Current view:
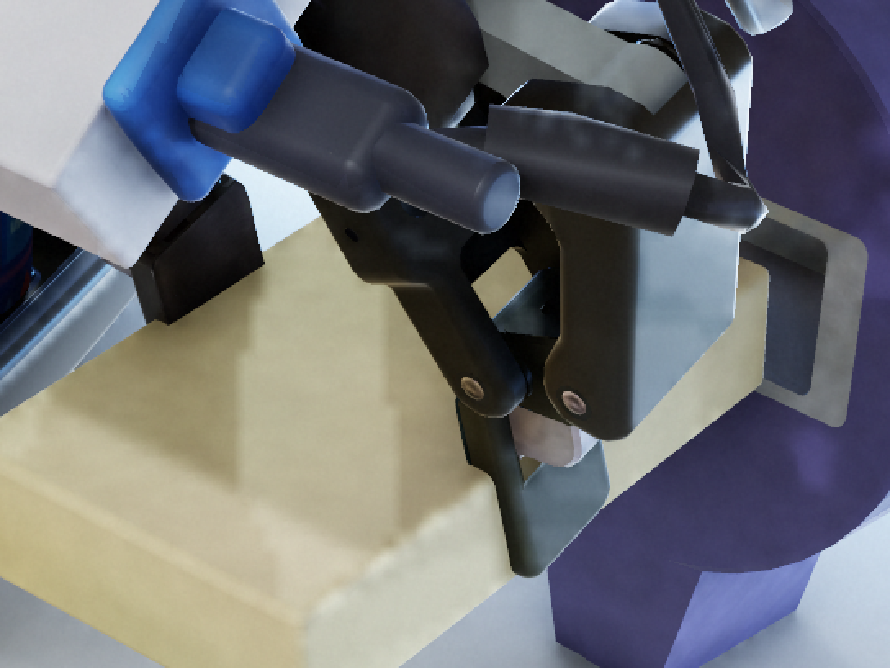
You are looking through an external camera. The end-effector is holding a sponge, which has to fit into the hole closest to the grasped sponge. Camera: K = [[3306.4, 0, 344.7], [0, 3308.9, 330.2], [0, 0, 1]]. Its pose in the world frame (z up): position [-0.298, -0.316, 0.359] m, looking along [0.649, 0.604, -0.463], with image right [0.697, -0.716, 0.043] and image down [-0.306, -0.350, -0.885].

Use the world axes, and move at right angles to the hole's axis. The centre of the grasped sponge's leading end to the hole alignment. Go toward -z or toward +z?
+z
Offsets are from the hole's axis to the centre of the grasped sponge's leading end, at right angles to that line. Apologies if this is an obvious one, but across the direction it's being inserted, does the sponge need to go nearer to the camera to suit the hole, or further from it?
nearer
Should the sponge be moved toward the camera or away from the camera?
toward the camera
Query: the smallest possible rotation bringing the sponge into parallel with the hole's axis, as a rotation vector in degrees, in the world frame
[0, 7, -4]
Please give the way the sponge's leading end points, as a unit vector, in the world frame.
[0.99, 0.07, 0.12]
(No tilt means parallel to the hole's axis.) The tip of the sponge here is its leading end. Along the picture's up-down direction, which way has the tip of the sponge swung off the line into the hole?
Upward
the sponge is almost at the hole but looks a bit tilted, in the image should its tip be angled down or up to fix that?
its tip should be angled down.
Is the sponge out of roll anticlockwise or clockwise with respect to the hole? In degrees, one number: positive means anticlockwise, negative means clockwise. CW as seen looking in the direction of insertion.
-1
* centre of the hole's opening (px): (644, 245)
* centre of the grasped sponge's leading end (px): (602, 255)
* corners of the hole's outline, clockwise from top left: (488, 98), (829, 243), (809, 399), (477, 246)
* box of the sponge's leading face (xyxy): [444, 131, 774, 385]
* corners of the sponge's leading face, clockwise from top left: (444, 131), (774, 265), (767, 385), (445, 246)
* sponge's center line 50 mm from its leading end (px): (410, 390)
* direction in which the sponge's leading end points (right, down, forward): [0.65, -0.43, 0.63]
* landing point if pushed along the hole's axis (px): (619, 248)
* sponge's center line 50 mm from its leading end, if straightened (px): (394, 349)
